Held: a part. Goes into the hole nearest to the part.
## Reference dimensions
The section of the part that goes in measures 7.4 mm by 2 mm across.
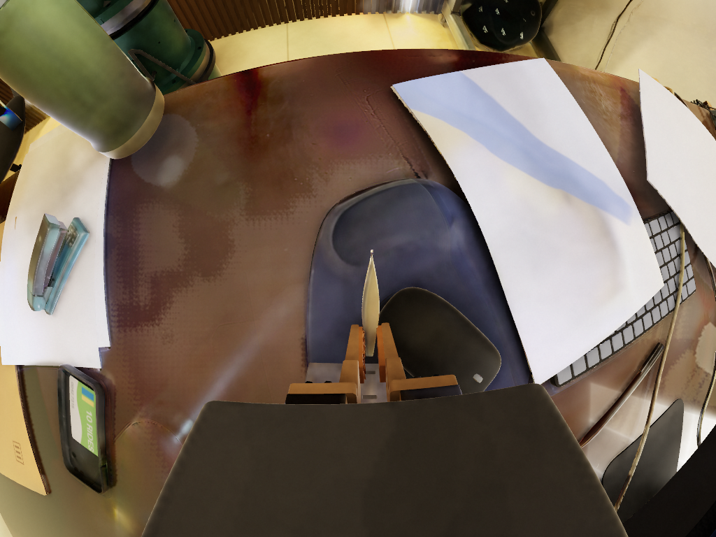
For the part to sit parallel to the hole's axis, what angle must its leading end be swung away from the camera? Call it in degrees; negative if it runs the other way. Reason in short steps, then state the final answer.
If it were straight, the part would be seen about 53° from end-on
It's seen about 47° from end-on
Its back end leans 53 - 47 = 6° closer to the camera, so its leading end points farther from the camera
So: -6
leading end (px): (369, 355)
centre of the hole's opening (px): (368, 372)
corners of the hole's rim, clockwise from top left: (361, 370), (375, 370), (375, 374), (361, 374)
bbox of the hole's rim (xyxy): [361, 370, 375, 374]
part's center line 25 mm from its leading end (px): (370, 322)
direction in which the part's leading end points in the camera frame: [0.00, 0.89, 0.45]
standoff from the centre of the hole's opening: 13.8 mm
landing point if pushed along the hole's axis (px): (369, 372)
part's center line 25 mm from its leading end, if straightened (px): (370, 320)
